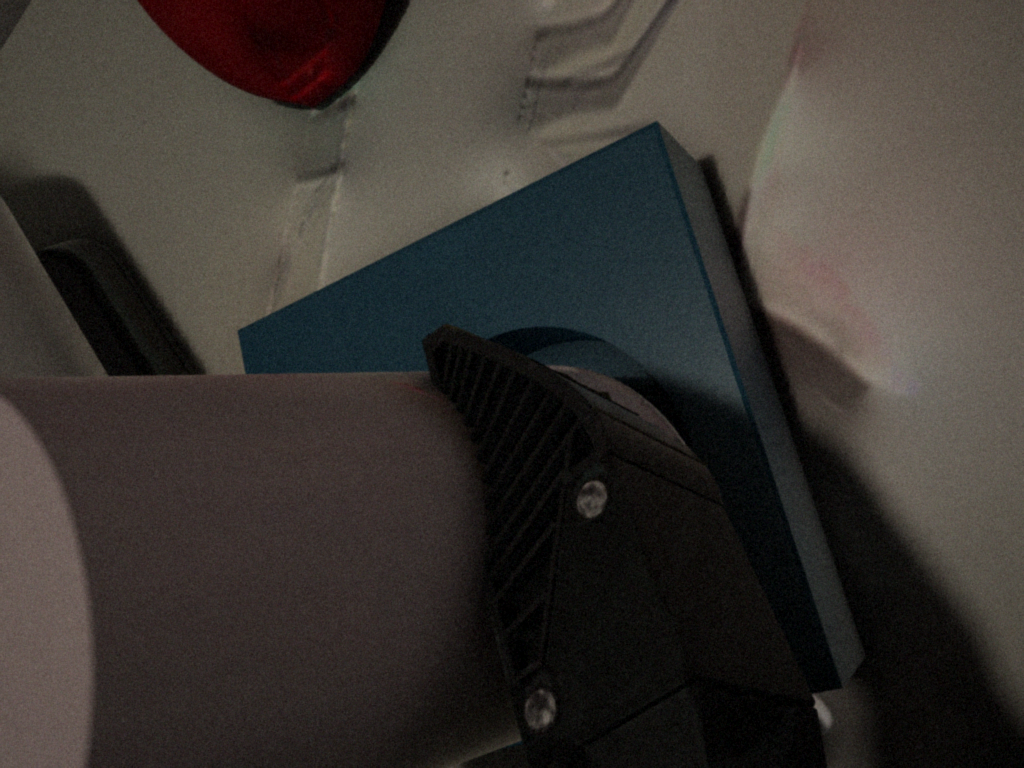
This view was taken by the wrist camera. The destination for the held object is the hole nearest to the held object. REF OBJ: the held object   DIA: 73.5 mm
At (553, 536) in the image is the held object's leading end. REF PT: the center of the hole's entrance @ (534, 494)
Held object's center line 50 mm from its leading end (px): (397, 563)
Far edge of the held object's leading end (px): (420, 546)
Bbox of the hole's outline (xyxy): [398, 326, 700, 668]
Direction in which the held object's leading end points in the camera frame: [0.56, 0.05, 0.83]
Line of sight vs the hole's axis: 27.4 deg
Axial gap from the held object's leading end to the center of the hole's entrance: 3.9 mm
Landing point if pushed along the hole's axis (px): (561, 534)
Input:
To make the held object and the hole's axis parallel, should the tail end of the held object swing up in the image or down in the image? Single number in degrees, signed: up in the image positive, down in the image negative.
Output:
1.2
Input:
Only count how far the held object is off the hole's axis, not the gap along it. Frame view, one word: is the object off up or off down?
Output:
down
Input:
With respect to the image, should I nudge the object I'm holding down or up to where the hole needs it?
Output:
up
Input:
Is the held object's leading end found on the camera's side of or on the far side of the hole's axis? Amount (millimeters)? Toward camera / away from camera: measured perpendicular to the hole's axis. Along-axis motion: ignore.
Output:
Camera's side, 5.5 mm
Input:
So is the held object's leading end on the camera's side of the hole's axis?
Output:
Yes
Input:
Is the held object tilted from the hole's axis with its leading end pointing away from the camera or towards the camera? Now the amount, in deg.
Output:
Towards, 5.2 deg
